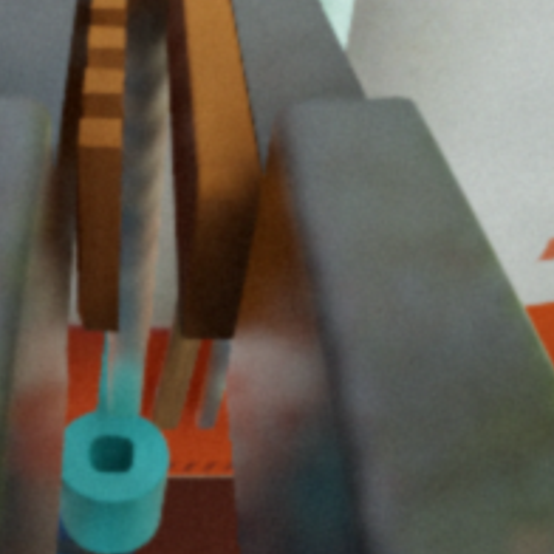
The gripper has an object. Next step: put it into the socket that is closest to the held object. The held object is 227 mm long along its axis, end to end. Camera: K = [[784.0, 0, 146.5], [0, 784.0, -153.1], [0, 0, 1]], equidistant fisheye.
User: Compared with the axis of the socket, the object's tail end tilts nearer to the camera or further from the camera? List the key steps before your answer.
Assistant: Leading end at (124,405)
50 mm back along its center line: (135,233)
If it were straight, that would be at (132,206)
The difference has a component of 25.5 px nearer to the camera
At about 6.14 px/mm, that's 25.5 / 6.14 = 4.2 mm
Its tail end leans asin(4.2 / 50) = 5° that way, so its leading end points further from the camera
=> nearer
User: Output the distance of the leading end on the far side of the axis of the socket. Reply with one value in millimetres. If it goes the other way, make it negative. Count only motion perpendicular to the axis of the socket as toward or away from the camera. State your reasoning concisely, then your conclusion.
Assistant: Leading end at (124,405), socket at (111,454)
Gap along the axis ≈ 5.4 mm
Pushed straight in, it lands at (123,420)
Its miss has a component of 34.3 px further from the camera
Scale that way ≈ 5.03 px/mm
Offset = 34.3 / 5.03 = 6.8 mm
=> 6.8
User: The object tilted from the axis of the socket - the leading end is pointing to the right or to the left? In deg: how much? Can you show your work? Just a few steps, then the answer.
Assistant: Leading end at (124,405)
50 mm back along its center line: (135,233)
If it were straight, that would be at (132,206)
The difference has a component of 3.1 px to the right
At about 8.63 px/mm, that's 3.1 / 8.63 = 0.4 mm
Its tail end leans asin(0.4 / 50) = 0° that way
=> 0 degrees
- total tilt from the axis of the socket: 5 degrees
